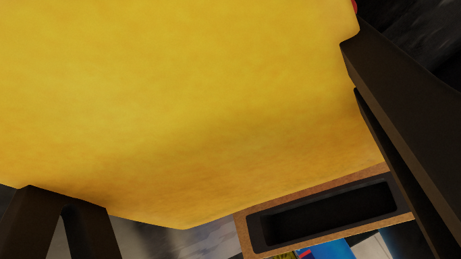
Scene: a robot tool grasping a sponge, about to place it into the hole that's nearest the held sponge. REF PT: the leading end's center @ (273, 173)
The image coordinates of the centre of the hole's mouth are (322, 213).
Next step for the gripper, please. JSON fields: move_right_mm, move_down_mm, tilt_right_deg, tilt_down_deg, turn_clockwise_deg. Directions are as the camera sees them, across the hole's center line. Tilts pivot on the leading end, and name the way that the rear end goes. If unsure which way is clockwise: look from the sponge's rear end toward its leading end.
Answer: {"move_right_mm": -4.9, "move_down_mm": 12.8, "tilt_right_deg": 3, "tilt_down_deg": 9, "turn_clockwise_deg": 1}

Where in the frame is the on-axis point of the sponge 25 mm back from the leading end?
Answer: (241, 150)

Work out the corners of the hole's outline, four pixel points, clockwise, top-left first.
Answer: (258, 215), (384, 176), (398, 211), (266, 247)

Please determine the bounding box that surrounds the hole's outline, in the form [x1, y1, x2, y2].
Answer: [258, 176, 398, 247]

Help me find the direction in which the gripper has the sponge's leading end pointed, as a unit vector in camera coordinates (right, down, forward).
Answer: [0.48, 0.32, 0.82]

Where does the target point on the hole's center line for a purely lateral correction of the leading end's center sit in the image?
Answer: (260, 210)

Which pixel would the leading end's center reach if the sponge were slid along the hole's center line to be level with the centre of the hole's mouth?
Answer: (329, 191)

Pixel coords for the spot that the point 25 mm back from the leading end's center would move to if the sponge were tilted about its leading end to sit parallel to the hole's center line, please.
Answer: (245, 164)
